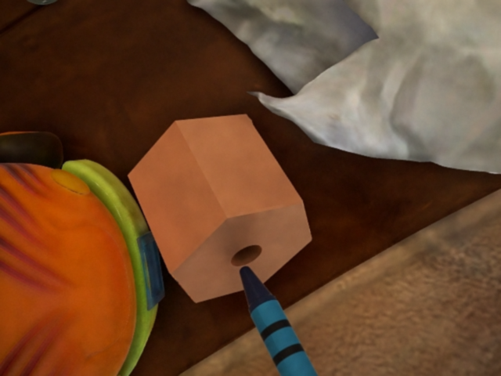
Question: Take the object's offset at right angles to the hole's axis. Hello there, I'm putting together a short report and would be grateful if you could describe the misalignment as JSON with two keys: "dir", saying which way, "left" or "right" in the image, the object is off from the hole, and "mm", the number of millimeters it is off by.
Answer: {"dir": "left", "mm": 2}
